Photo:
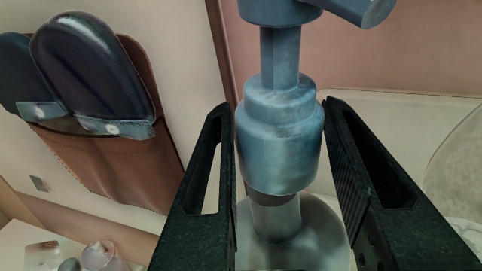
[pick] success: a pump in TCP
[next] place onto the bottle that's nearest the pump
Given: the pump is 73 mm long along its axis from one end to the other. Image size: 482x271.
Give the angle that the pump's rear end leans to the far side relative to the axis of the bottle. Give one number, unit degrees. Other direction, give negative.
-1
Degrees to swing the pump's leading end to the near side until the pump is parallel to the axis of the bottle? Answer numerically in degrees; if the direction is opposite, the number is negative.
1
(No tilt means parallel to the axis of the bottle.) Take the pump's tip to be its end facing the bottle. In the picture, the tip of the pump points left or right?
left
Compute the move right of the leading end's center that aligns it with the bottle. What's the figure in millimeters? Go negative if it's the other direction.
-3.4
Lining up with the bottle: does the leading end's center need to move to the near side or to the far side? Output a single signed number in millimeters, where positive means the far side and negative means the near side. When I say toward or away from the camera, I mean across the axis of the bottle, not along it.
12.0
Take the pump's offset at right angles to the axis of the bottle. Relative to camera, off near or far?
Near
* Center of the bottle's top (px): [272, 186]
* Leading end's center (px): [278, 166]
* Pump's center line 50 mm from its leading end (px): [280, 40]
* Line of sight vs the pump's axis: 46 degrees
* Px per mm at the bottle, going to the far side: 1.6
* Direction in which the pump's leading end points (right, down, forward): [0.06, 0.78, 0.62]
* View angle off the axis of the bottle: 43 degrees
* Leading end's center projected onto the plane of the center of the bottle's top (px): [282, 206]
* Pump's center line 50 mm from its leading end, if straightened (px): [263, 41]
